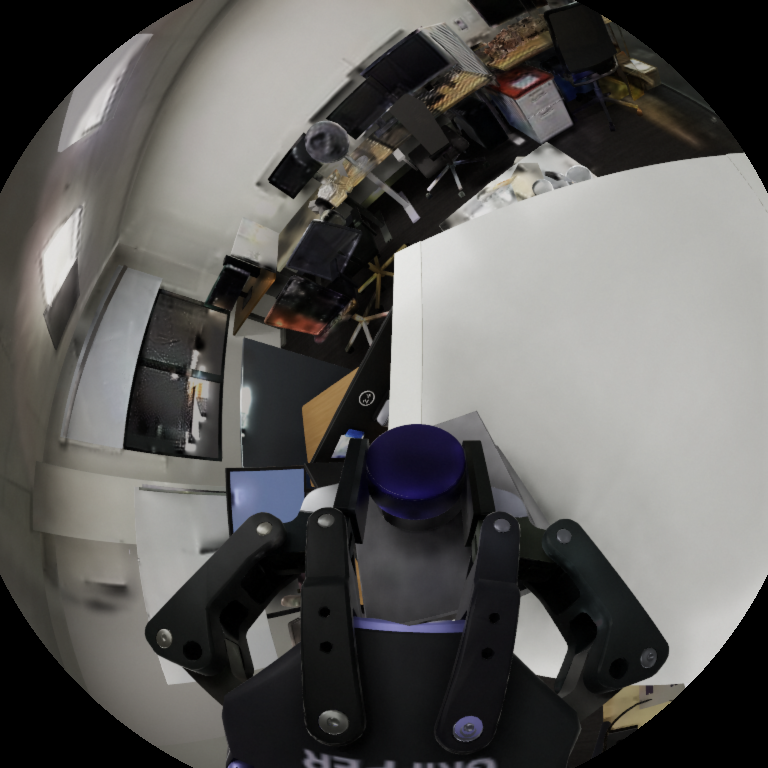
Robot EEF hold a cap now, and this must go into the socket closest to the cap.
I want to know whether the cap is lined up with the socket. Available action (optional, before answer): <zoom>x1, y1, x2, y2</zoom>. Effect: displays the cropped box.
<zoom>320, 400, 510, 590</zoom>
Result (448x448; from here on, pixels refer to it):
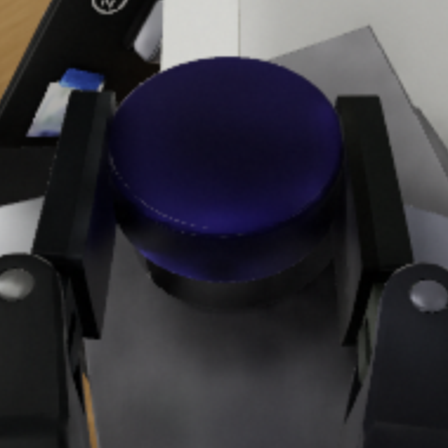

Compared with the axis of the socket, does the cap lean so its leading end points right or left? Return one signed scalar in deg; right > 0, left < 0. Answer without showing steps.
-12.9

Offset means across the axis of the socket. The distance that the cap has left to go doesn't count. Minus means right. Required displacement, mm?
-0.8 mm

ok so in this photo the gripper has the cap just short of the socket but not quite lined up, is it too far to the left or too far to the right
too far to the left

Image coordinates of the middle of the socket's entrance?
(237,209)

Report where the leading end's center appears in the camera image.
(224,188)

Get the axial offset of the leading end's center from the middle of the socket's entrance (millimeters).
8.9 mm

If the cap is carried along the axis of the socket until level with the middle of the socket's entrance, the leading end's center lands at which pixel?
(233,211)
